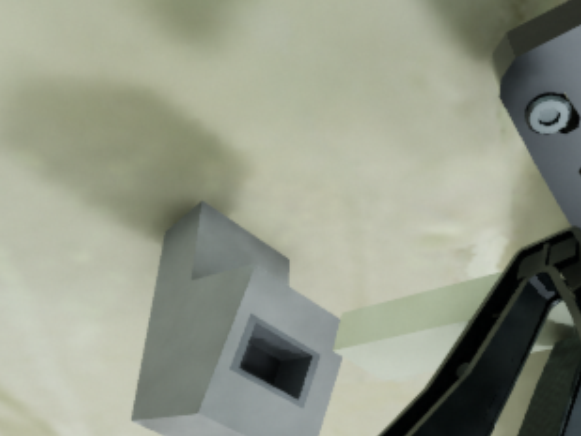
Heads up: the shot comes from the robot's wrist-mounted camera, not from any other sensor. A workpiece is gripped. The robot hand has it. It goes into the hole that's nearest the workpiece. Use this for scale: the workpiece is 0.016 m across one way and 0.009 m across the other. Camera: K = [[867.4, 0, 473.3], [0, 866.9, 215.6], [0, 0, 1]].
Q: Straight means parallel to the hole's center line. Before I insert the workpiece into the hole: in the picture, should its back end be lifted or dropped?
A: Dropped

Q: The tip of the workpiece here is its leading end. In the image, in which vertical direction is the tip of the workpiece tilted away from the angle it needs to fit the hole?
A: Down

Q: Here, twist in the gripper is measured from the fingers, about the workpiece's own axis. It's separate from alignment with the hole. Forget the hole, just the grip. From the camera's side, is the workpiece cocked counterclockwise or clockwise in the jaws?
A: counterclockwise

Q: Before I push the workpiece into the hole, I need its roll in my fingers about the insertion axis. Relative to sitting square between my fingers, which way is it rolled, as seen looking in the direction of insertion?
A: Counterclockwise

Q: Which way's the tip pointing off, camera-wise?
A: Toward the camera.

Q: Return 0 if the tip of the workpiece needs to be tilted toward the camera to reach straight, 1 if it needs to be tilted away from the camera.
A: 1
